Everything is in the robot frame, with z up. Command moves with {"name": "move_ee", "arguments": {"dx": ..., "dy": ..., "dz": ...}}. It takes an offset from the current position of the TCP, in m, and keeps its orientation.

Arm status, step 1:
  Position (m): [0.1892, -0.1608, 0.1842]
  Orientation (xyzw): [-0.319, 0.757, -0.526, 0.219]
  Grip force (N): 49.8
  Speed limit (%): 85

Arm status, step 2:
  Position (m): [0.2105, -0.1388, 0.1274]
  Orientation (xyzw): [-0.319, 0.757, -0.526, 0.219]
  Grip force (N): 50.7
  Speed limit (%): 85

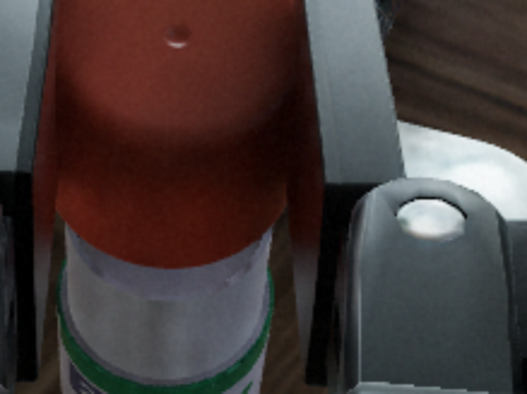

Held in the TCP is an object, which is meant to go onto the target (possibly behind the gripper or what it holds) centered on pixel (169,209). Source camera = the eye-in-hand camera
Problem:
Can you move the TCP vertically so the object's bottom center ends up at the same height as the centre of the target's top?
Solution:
{"name": "move_ee", "arguments": {"dx": 0.0000, "dy": 0.0000, "dz": -0.0144}}
